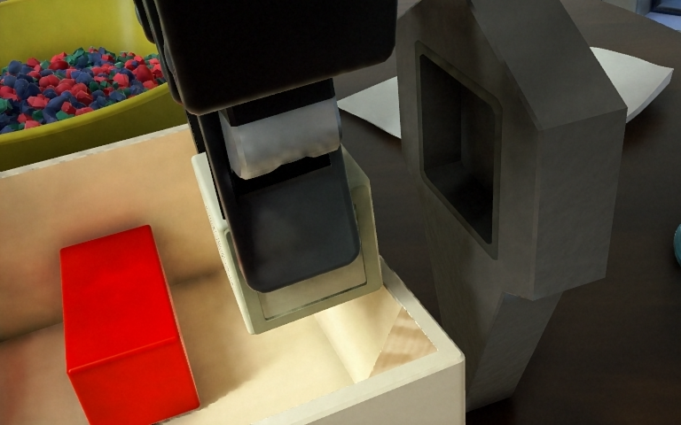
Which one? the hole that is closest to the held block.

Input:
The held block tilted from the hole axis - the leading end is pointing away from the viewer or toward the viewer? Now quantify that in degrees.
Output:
Toward, 0.4°
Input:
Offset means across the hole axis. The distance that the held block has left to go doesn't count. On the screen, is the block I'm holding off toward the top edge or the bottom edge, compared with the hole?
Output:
bottom
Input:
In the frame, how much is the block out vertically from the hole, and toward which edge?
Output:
5.5 mm, toward the bottom edge
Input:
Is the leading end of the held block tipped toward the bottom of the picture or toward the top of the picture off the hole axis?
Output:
Up
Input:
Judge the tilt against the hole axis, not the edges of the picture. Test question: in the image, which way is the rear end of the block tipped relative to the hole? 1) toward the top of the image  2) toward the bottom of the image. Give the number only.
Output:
2
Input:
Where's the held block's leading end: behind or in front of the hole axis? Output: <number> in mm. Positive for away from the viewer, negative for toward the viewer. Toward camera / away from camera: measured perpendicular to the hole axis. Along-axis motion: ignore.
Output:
6.1
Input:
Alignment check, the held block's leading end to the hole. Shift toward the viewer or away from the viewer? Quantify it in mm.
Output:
Toward, 6.1 mm
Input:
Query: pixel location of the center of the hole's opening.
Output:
(454, 146)
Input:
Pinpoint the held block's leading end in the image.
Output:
(352, 200)
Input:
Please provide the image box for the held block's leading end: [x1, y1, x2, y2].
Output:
[319, 112, 386, 292]
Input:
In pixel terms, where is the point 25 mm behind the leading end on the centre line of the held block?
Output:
(240, 236)
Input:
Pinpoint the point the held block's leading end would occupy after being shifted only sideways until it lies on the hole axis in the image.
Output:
(352, 173)
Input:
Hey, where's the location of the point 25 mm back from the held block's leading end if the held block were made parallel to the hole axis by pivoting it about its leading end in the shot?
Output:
(239, 231)
